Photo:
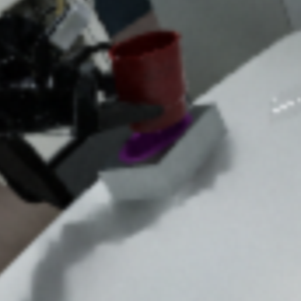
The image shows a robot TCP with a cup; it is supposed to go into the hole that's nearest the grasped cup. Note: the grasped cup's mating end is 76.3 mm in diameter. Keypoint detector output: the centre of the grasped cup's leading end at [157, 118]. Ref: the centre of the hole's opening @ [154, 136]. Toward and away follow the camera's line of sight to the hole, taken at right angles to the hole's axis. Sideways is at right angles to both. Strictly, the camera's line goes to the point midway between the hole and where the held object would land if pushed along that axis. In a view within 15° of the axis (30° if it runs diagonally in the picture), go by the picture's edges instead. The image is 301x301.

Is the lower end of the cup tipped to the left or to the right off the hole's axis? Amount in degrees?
Left, 13°
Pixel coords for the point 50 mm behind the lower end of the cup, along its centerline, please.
[150, 76]
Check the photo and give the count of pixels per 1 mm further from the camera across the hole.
0.3
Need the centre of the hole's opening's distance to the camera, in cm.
87.5 cm
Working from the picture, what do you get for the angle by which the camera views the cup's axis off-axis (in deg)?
67°
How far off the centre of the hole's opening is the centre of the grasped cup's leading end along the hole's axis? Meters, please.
Can't tell exactly at this size: probably 0.0000 to 0.0340 m. A closer look would settle it.
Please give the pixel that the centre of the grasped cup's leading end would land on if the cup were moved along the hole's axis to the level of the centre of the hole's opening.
[163, 129]
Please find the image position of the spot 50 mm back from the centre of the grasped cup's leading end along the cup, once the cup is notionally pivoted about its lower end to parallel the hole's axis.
[139, 80]
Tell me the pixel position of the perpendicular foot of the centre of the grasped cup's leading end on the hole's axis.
[149, 125]
